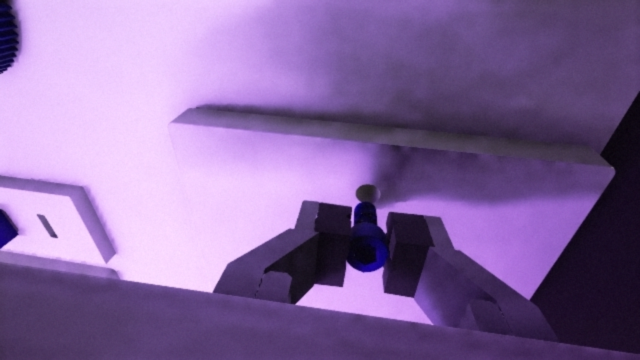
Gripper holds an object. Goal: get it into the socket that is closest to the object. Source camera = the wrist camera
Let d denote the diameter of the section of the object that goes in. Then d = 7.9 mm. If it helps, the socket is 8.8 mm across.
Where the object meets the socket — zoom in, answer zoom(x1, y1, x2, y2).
zoom(300, 170, 430, 300)
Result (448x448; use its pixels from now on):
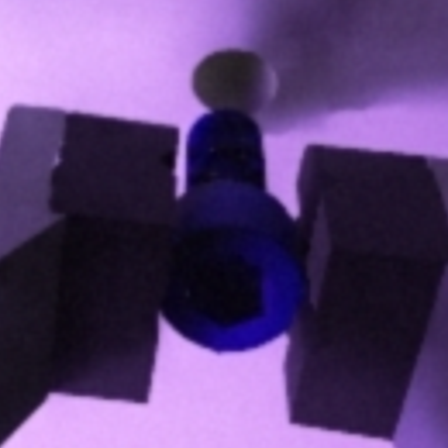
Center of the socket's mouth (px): [234, 84]
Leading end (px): [224, 140]
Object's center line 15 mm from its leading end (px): [226, 211]
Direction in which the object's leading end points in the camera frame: [0.12, -0.35, 0.93]
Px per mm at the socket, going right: 9.3
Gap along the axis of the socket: 5.7 mm
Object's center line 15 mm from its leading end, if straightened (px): [217, 242]
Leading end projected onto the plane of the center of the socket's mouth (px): [227, 107]
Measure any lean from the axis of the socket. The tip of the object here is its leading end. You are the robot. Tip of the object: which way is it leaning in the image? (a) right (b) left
b
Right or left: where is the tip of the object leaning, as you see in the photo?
left
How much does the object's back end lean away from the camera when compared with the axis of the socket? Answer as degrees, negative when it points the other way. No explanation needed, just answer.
-14
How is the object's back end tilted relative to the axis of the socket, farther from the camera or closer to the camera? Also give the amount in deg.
14 deg closer
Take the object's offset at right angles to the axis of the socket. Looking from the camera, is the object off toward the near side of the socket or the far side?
Far side
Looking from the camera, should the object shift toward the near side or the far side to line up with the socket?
Near side
